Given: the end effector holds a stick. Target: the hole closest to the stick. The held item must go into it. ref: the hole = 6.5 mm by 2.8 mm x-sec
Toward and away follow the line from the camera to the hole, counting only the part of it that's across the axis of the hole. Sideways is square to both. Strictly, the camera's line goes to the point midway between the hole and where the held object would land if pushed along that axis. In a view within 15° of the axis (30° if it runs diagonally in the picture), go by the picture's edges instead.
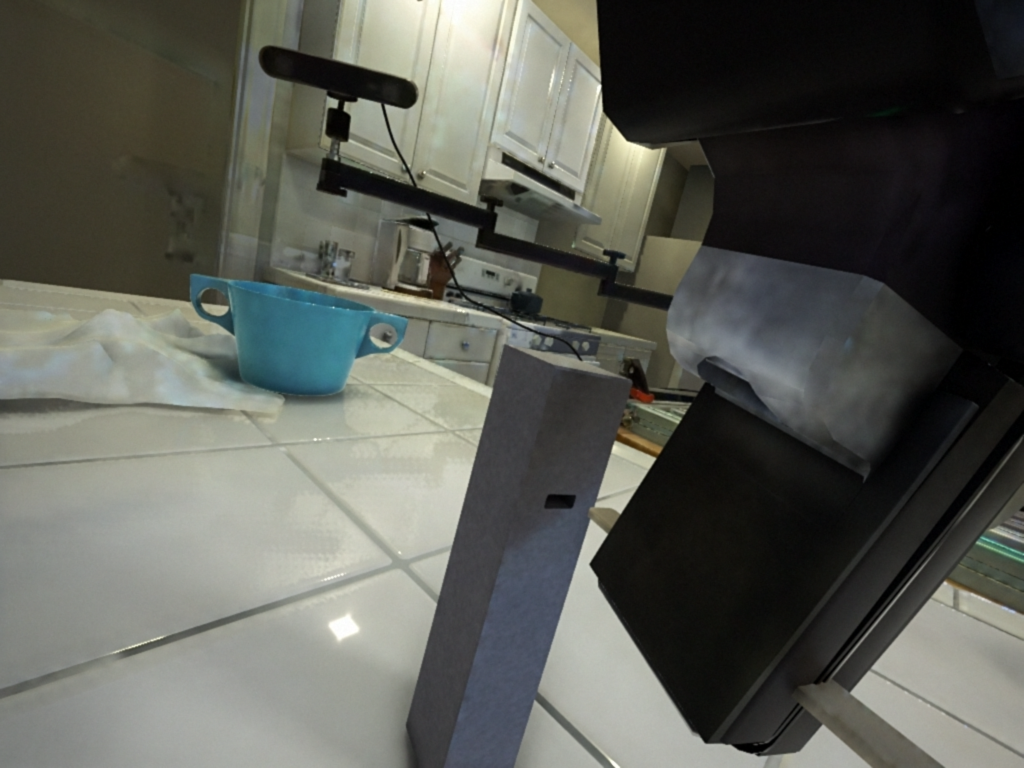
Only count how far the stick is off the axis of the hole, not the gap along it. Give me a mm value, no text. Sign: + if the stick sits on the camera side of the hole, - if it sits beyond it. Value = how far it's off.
5.1

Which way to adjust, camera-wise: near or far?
Far.

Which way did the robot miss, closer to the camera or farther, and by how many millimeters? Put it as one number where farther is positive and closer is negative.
-5.1 mm

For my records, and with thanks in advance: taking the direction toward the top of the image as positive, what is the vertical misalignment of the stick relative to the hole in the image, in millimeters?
+2.8 mm

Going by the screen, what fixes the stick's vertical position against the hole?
Bring it lower

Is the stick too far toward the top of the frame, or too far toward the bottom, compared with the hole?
Too far toward the top

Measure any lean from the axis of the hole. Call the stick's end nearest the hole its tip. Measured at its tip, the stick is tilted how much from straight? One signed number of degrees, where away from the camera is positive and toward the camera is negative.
+6°

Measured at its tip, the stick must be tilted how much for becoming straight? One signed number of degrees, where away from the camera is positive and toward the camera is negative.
-6°
